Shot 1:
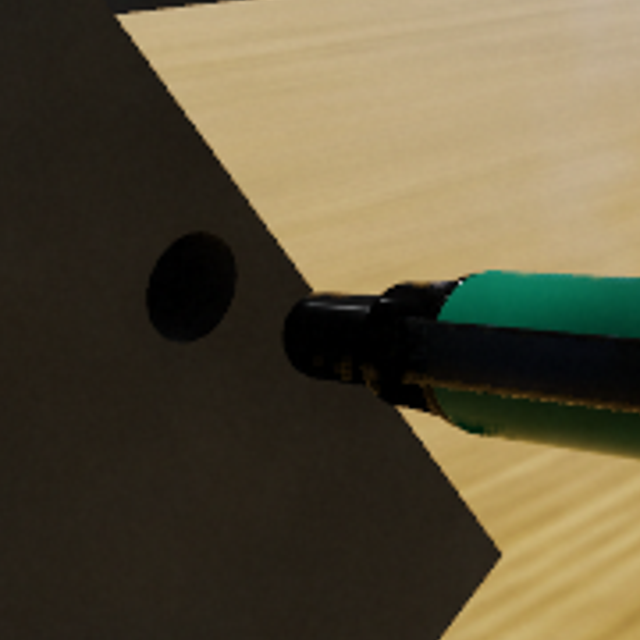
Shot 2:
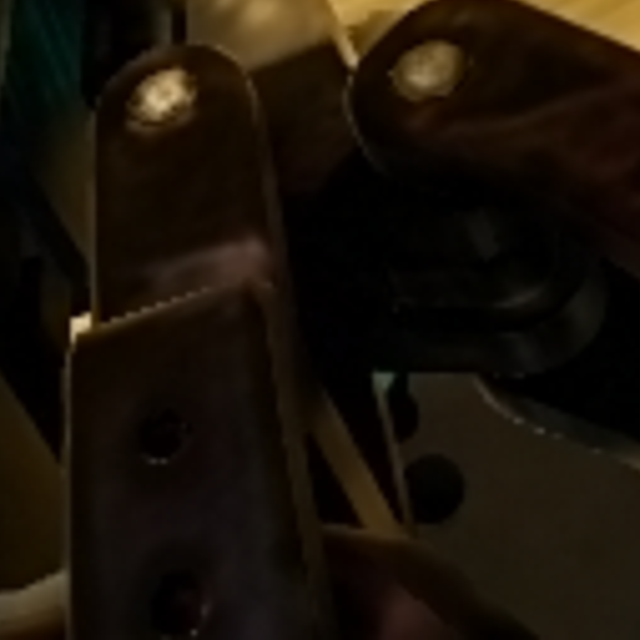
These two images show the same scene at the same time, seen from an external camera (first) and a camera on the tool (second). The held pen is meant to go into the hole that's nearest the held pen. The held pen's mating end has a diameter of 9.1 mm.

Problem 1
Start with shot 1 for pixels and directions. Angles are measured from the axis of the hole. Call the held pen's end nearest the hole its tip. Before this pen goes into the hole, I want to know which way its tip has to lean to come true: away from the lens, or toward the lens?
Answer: Toward the lens
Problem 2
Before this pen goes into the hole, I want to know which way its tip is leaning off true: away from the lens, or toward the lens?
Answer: Away from the lens
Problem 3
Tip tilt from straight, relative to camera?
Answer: 5° away from the camera.
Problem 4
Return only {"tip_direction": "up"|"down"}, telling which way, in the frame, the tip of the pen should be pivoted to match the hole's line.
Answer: {"tip_direction": "up"}
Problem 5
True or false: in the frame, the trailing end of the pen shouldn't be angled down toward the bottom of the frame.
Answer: False
